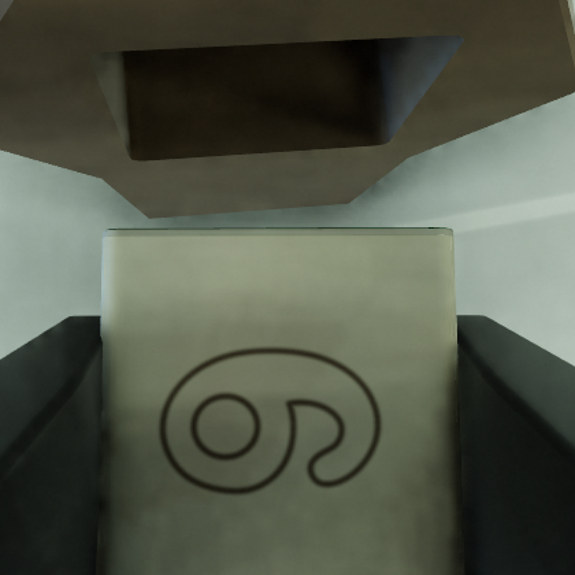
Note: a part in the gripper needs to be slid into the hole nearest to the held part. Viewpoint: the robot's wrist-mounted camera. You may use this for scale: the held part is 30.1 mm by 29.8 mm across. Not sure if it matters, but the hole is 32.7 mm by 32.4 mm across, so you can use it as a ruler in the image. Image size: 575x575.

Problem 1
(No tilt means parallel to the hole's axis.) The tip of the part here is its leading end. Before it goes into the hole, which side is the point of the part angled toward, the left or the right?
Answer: It's angled toward the right.
